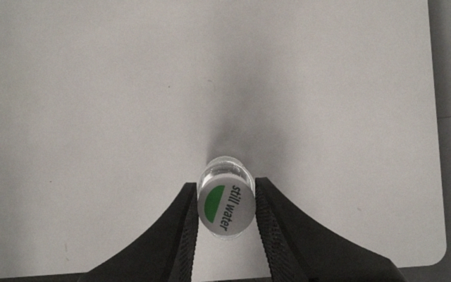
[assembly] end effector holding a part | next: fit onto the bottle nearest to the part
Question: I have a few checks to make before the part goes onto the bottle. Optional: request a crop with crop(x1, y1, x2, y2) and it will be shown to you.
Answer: crop(160, 80, 330, 250)
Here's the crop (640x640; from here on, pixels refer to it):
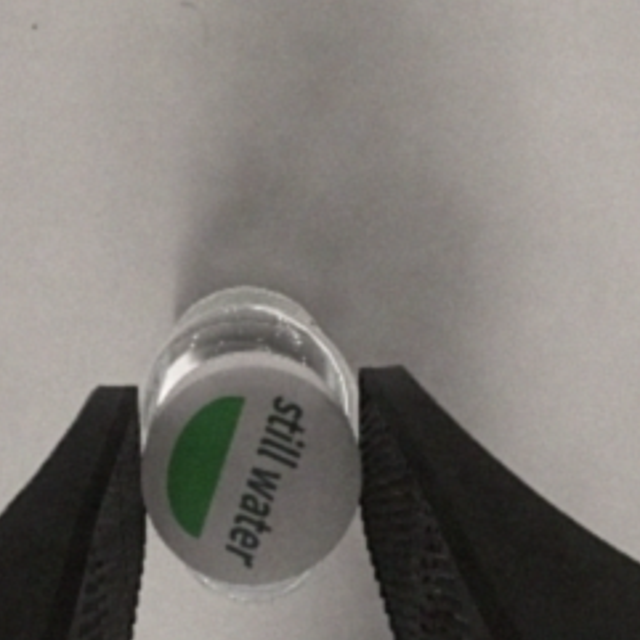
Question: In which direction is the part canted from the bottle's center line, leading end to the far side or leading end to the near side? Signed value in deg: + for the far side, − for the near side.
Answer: -1.3
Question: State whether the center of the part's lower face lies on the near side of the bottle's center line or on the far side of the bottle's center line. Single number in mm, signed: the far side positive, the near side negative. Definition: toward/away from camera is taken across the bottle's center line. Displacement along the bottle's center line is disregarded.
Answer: -15.4
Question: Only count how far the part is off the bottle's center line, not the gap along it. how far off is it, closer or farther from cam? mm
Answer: closer, 15.4 mm
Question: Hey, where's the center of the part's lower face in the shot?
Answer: (250, 453)
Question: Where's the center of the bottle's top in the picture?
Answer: (253, 528)
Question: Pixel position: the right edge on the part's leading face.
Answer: (354, 448)
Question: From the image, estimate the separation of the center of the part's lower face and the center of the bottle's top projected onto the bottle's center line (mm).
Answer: 11.6 mm
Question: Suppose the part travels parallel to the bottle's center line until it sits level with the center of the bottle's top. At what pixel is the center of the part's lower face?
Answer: (249, 435)
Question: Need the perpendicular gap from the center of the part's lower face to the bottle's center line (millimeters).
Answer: 15.4 mm
